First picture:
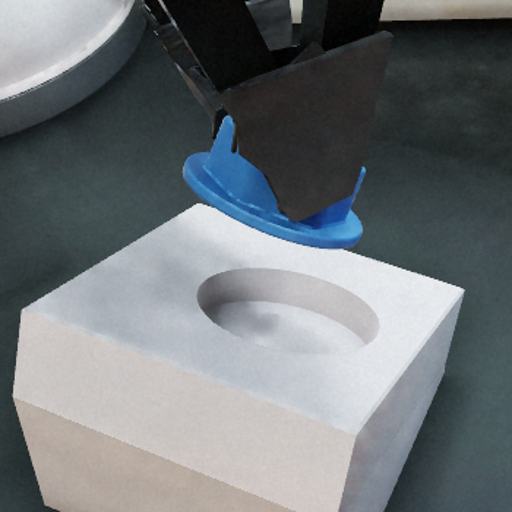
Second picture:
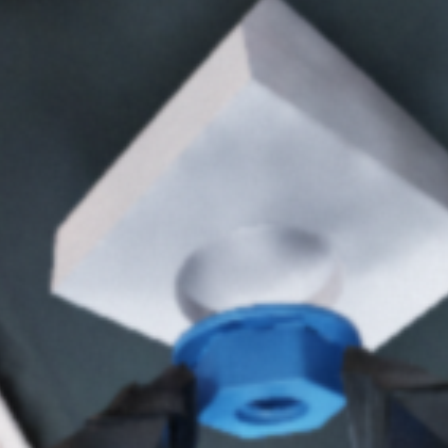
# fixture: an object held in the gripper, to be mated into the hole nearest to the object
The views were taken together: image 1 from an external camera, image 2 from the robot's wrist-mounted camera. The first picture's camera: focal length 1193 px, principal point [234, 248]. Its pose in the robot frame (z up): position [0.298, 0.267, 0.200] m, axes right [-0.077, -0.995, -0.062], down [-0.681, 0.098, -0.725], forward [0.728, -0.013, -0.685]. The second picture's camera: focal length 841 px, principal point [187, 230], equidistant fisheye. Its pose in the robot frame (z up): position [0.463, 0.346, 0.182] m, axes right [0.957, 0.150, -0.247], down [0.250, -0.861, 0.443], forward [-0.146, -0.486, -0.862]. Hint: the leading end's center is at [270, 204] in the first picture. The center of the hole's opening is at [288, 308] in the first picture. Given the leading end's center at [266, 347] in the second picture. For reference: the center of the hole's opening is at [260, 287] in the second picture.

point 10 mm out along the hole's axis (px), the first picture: [298, 260]
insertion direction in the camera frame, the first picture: [-0.16, 0.91, 0.39]
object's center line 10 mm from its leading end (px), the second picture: [271, 398]
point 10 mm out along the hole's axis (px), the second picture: [265, 325]
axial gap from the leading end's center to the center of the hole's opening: 21.5 mm
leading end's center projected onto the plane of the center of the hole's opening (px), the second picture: [254, 261]
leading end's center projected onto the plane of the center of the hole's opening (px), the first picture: [250, 310]

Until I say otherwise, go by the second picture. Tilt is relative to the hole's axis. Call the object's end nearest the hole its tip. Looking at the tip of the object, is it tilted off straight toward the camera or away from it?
Toward

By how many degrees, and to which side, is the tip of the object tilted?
2° to the right

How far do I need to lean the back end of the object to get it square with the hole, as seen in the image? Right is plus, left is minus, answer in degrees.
2°

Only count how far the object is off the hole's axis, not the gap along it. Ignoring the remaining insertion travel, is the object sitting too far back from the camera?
No.
